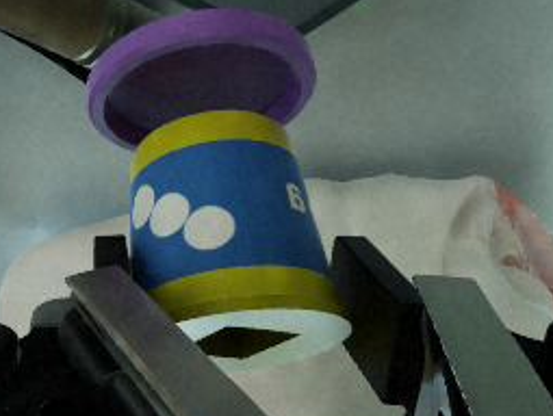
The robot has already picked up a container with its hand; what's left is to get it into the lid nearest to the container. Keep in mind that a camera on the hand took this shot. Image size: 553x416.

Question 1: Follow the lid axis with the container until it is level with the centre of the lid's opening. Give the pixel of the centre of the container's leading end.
[207, 132]
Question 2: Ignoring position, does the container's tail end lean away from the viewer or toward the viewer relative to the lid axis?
Toward
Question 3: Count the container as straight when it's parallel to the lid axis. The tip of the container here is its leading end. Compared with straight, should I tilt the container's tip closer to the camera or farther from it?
Closer to the camera.
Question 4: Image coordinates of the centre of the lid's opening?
[200, 104]
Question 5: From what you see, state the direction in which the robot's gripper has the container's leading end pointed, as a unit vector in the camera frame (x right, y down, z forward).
[-0.06, -0.91, 0.42]
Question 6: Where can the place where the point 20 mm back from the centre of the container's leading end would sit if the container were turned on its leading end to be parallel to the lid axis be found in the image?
[219, 230]
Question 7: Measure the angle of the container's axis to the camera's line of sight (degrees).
60
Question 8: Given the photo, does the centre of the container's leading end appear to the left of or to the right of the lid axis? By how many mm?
0.6 mm right
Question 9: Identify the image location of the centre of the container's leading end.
[209, 153]
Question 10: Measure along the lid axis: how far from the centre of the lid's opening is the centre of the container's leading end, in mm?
5.7 mm
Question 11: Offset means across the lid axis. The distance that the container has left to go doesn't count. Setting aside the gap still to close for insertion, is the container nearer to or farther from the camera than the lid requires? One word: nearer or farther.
farther
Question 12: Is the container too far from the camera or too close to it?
Too far from the camera, by 13.2 mm.
